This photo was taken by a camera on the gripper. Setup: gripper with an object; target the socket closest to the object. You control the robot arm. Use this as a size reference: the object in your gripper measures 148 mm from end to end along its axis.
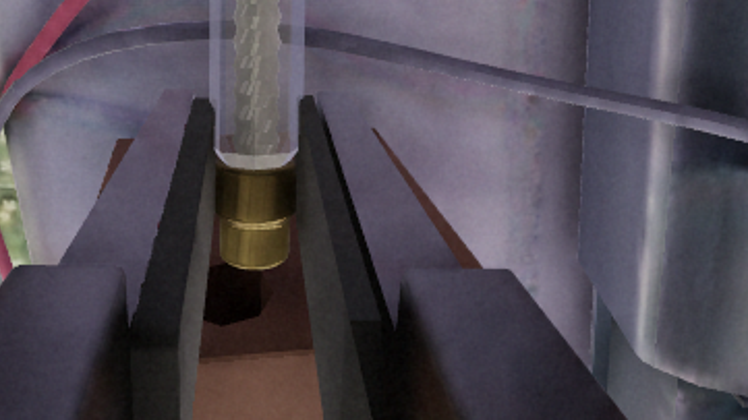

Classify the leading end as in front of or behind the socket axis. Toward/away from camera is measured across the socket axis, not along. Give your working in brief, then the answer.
Leading end at [254, 259], socket at [226, 291]
Gap along the axis ≈ 8.6 mm
Pushed straight in, it lands at [254, 314]
Its miss has a component of 23.6 px toward the viewer
Scale that way ≈ 4.92 px/mm
Offset = 23.6 / 4.92 = 4.8 mm
Answer: In front
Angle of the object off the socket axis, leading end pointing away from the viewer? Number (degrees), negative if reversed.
-10
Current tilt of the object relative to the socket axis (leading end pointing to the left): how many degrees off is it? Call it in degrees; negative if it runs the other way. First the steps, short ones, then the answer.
Leading end at [254, 259]
30 mm back along its center line: [256, 33]
If it were straight, that would be at [252, 39]
The difference has a component of 5.4 px to the right
At about 8.08 px/mm, that's 5.4 / 8.08 = 0.7 mm
Its back end leans asin(0.7 / 30) = 1° that way, so its leading end points to the left
Answer: 1
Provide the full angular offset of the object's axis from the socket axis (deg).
11
